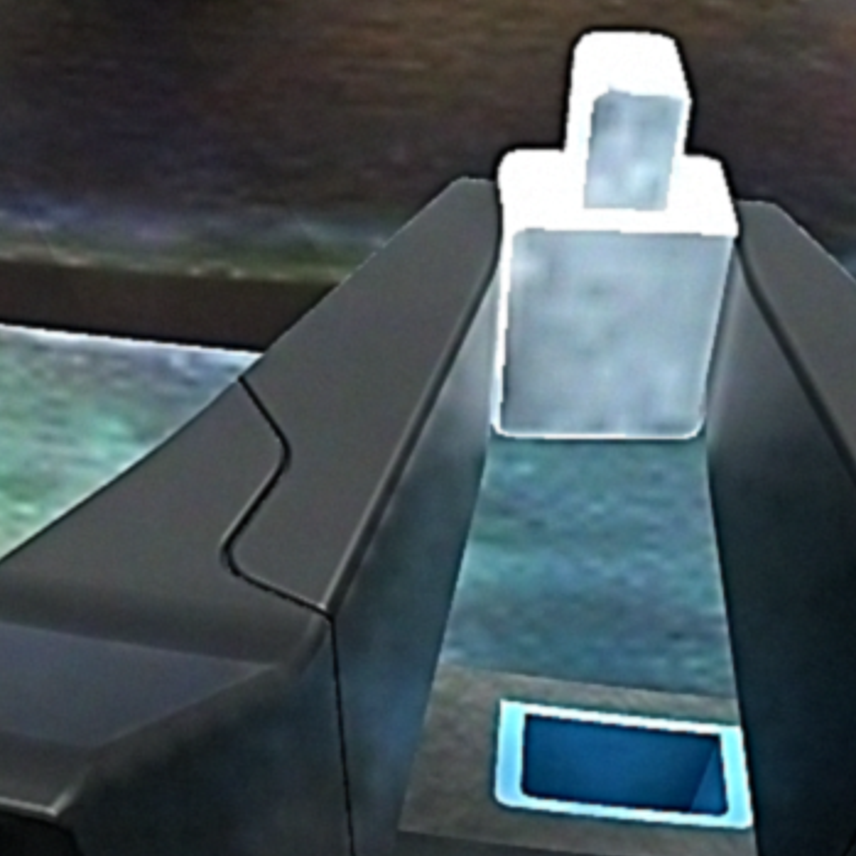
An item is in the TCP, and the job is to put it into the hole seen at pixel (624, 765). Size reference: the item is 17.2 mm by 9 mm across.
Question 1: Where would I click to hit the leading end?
(592, 404)
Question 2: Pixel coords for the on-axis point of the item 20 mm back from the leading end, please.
(617, 205)
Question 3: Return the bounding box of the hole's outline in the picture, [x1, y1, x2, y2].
[520, 712, 729, 816]
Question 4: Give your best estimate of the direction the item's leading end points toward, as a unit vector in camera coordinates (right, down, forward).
[-0.07, 0.84, 0.54]
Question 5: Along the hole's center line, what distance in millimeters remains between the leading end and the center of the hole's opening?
29 mm
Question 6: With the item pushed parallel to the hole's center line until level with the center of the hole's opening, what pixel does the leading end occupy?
(535, 653)
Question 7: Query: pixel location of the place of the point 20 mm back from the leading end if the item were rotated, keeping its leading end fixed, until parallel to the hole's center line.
(640, 185)
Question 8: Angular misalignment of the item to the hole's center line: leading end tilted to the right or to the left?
right
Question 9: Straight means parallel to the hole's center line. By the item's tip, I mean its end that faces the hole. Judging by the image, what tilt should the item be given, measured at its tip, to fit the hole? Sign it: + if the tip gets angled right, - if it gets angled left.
-3.2°
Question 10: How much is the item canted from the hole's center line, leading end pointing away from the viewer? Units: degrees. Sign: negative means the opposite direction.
11.1
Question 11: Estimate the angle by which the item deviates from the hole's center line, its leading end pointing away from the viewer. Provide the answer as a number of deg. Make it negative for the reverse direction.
11.1
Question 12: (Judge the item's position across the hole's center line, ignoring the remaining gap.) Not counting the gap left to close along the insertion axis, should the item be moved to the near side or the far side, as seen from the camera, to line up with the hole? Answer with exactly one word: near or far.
near
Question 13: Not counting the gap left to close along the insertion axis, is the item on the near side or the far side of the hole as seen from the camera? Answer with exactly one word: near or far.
far
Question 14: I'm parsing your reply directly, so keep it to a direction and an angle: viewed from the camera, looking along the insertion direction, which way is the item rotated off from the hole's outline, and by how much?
counterclockwise 4.8°
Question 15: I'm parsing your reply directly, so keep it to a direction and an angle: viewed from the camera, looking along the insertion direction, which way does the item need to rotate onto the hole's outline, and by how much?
clockwise 4.8°
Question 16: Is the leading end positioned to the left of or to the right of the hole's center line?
left
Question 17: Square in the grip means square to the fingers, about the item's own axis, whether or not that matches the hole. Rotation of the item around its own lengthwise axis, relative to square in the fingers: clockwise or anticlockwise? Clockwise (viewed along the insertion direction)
anticlockwise
